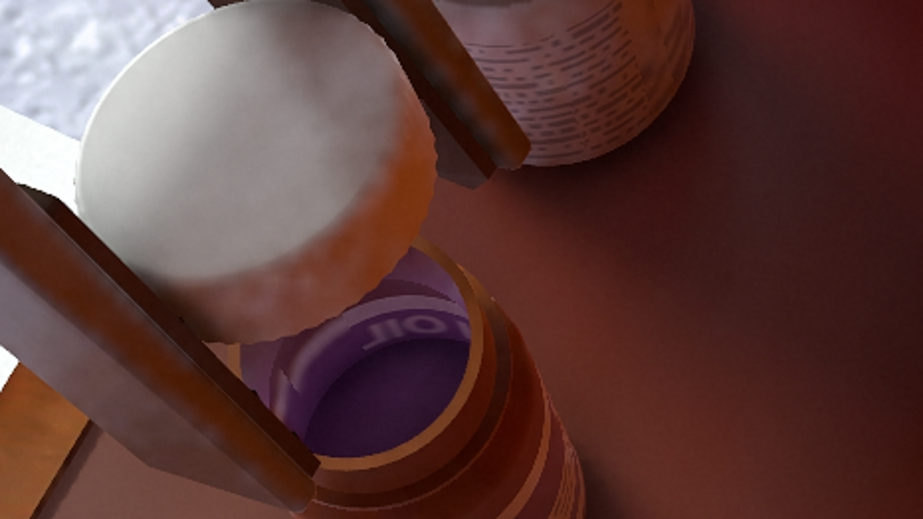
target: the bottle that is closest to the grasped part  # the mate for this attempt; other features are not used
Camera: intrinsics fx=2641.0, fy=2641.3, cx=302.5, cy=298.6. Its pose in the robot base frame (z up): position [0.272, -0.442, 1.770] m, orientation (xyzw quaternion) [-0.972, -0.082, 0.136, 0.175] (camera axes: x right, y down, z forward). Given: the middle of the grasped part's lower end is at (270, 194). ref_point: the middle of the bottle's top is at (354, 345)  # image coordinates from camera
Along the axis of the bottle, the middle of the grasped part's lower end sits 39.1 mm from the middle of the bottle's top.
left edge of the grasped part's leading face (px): (109, 221)
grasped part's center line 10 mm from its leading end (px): (236, 140)
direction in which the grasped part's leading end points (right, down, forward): [0.34, 0.52, 0.79]
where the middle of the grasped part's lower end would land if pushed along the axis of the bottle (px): (352, 325)
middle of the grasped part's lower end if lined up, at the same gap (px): (272, 216)
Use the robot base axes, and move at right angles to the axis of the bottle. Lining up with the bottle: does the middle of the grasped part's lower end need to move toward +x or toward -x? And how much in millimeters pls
1 mm +x
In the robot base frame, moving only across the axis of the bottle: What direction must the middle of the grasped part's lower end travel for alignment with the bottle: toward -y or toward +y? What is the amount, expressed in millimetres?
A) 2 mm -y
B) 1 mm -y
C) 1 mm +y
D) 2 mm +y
A
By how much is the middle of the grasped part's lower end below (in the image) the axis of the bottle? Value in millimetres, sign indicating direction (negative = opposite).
-3
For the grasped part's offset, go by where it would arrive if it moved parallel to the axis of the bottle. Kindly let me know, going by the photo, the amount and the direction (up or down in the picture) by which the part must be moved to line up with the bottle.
Down, 3 mm
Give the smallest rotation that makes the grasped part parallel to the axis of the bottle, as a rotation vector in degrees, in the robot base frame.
[9, 9, 0]
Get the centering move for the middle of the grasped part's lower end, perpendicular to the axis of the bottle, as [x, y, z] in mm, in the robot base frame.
[0.8, -2.5, 0.0]
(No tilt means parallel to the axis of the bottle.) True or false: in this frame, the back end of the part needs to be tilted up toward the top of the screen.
False
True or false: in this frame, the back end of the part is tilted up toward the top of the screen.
True
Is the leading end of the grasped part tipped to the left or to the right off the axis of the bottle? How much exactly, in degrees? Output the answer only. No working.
6° right
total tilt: 13°
